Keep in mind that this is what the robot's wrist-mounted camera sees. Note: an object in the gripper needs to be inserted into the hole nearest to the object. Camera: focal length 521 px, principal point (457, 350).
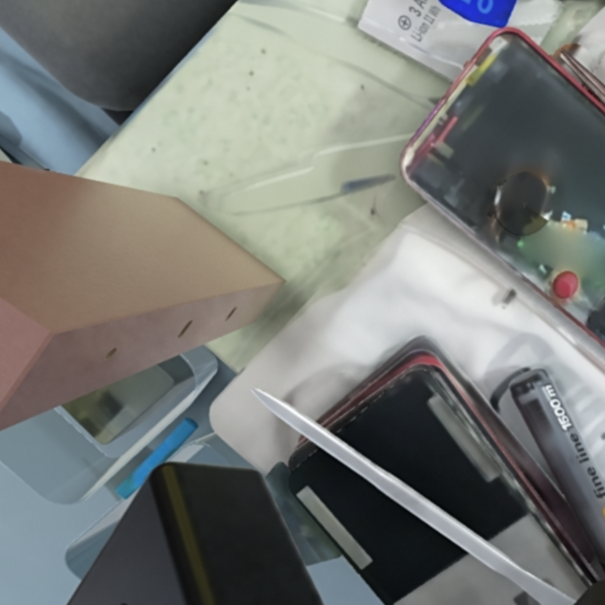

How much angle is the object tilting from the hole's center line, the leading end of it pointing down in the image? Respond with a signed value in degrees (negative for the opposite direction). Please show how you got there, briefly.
Leading end at (251, 387)
50 mm back along its center line: (382, 479)
If it were straight, that would be at (380, 479)
The difference has a component of 1.2 px up in the image
At about 3.21 px/mm, that's 1.2 / 3.21 = 0.4 mm
Its back end leans asin(0.4 / 50) = 0° that way
=> 0
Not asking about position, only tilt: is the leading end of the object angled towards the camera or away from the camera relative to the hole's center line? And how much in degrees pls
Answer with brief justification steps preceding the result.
If it were straight, the object would be seen about 85° from end-on
It's seen about 81° from end-on
Its back end leans 85 - 81 = 4° towards the camera, so its leading end points away from the camera
=> 4° away
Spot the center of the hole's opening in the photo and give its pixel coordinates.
(185, 329)
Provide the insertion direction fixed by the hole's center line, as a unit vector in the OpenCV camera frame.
[-0.77, -0.61, -0.17]
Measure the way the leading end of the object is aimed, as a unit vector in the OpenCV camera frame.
[-0.80, -0.59, -0.10]
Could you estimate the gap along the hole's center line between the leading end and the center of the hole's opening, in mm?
26.2
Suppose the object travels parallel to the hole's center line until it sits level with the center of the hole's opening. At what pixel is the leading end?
(178, 336)
